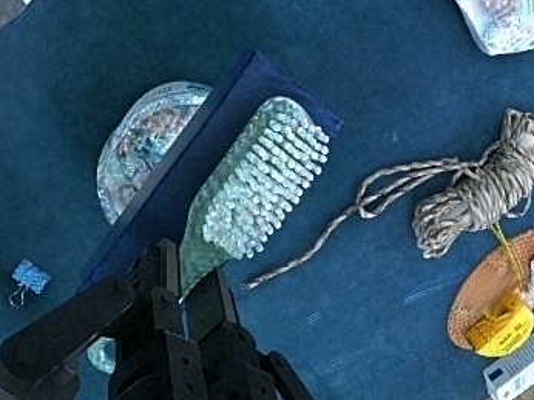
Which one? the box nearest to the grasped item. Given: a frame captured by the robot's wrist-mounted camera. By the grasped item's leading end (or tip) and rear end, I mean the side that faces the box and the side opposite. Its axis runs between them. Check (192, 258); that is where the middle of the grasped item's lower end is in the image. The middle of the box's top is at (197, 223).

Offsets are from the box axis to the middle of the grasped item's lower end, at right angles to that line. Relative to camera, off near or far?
Far

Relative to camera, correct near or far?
Near

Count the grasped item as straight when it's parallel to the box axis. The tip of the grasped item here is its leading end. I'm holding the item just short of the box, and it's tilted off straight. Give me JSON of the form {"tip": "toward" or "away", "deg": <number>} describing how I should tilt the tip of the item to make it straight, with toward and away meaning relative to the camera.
{"tip": "toward", "deg": 4}

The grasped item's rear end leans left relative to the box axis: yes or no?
No

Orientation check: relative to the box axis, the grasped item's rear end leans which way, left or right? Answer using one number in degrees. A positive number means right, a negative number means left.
4

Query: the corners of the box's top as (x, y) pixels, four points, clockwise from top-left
(256, 50), (347, 123), (154, 344), (71, 300)

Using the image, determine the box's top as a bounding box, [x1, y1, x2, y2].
[71, 50, 347, 344]

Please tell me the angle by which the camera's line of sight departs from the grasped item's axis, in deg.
30

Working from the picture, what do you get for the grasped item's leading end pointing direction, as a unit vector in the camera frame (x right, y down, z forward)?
[-0.10, -0.25, 0.96]

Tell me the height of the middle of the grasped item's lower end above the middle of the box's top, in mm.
13.5

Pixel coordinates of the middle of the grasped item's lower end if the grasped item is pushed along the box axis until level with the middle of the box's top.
(192, 242)

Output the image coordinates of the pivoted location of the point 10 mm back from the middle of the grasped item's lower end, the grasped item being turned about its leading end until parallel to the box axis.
(193, 270)

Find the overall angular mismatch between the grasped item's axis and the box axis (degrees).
6
